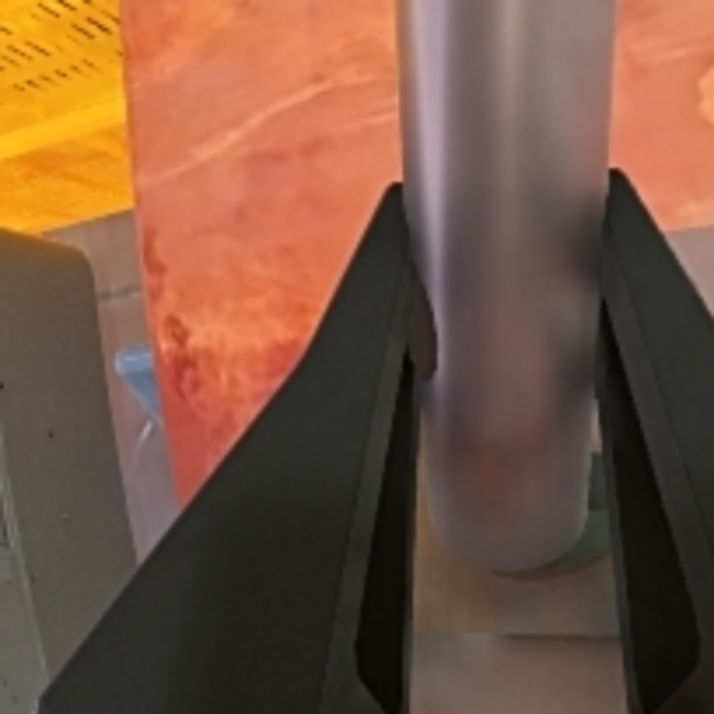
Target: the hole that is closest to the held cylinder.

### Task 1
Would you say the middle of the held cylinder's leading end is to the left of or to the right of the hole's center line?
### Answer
Left
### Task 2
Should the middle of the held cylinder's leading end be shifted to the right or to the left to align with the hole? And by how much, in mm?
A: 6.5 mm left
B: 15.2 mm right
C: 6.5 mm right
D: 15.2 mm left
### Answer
C
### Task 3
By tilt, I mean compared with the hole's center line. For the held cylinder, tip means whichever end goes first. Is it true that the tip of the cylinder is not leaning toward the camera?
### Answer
Yes
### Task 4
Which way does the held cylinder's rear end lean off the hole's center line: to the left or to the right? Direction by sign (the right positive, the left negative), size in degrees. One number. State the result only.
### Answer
15
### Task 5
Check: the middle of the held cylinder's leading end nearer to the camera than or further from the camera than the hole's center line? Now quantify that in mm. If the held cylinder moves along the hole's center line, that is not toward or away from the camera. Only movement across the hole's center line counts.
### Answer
3.8 mm nearer
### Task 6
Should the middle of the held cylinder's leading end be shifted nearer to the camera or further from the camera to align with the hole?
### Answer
Further
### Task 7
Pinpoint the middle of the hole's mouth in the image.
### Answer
[555, 507]
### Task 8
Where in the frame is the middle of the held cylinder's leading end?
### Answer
[508, 510]
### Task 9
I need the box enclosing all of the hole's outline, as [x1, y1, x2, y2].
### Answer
[474, 451, 637, 569]
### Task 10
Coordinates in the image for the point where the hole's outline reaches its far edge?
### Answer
[533, 461]
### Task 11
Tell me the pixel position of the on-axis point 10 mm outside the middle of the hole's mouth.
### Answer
[535, 459]
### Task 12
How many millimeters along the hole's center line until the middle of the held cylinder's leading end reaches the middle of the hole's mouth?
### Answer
6.1 mm
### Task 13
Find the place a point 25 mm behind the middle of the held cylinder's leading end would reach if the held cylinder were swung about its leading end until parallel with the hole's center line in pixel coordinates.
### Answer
[448, 375]
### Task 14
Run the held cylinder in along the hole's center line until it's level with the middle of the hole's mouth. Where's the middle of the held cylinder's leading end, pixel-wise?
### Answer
[521, 538]
